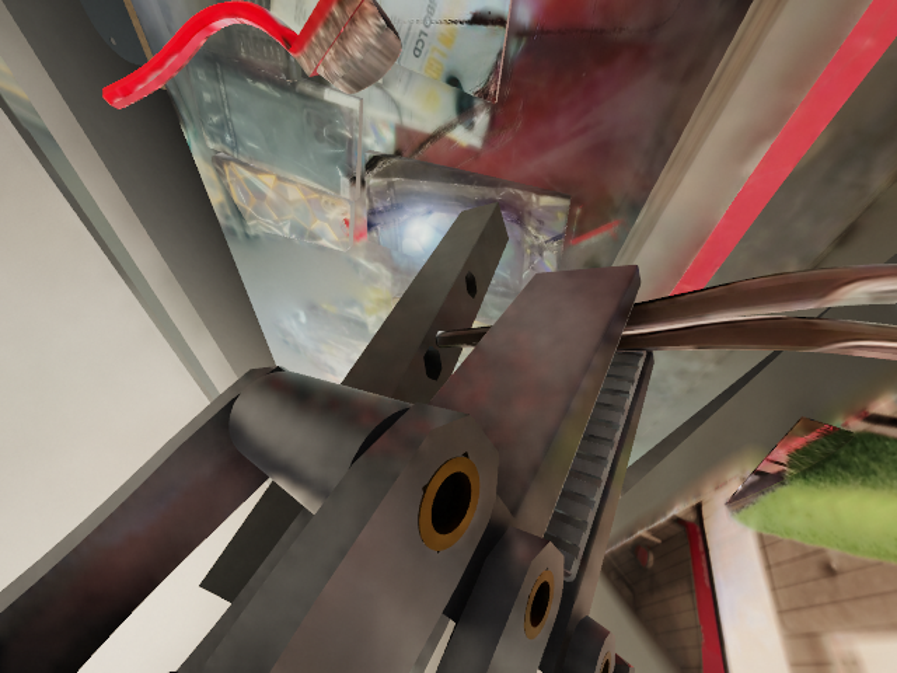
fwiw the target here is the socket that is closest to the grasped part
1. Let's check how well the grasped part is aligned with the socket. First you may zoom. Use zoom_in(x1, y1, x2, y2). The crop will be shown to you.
zoom_in(380, 280, 530, 430)
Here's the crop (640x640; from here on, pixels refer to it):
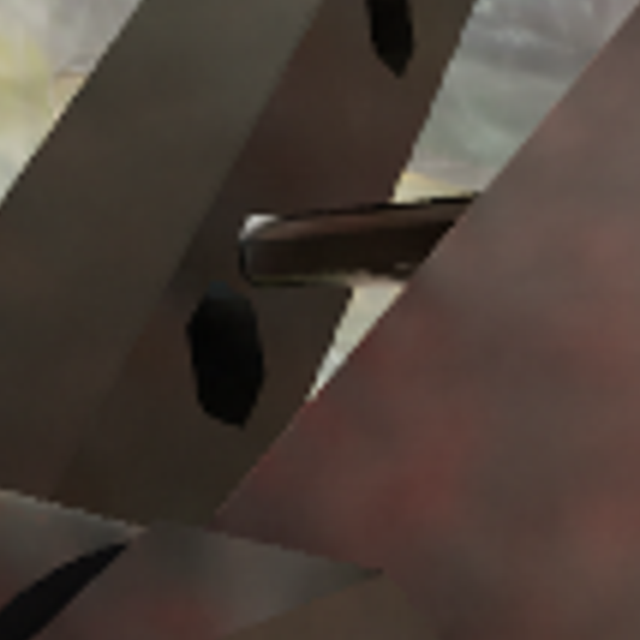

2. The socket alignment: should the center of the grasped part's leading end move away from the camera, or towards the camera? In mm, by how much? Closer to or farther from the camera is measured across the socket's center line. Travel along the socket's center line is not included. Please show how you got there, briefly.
Leading end at [254, 252], socket at [227, 354]
Gap along the axis ≈ 1.5 mm
Pushed straight in, it lands at [236, 253]
Its miss has a component of 13.7 px away from the camera
Scale that way ≈ 7.02 px/mm
Offset = 13.7 / 7.02 = 2.0 mm
=> 2.0 mm towards

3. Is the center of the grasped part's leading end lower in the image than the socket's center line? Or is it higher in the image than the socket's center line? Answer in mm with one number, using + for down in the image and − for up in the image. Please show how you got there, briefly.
Leading end at [254, 252], socket at [227, 354]
Gap along the axis ≈ 1.5 mm
Pushed straight in, it lands at [236, 253]
Its miss has a component of 100.1 px up in the image
Scale that way ≈ 13.76 px/mm
Offset = 100.1 / 13.76 = 7.3 mm
=> -7.3

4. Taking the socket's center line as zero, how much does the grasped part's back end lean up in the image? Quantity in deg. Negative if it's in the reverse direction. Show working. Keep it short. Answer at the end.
Leading end at [254, 252]
10 mm back along its center line: [373, 245]
If it were straight, that would be at [379, 244]
The difference has a component of 1.9 px down in the image
At about 14.39 px/mm, that's 1.9 / 14.39 = 0.1 mm
Its back end leans asin(0.1 / 10) = 1° that way, so its leading end points up in the image
=> -1

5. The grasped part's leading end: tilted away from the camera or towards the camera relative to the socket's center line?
Away

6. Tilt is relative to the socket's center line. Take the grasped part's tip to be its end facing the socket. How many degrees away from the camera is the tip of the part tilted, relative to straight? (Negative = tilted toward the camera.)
5°
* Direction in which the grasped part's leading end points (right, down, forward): [-0.83, 0.05, 0.55]
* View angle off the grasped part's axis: 55°
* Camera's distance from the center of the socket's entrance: 10.6 cm
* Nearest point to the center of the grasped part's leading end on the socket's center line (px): [246, 354]
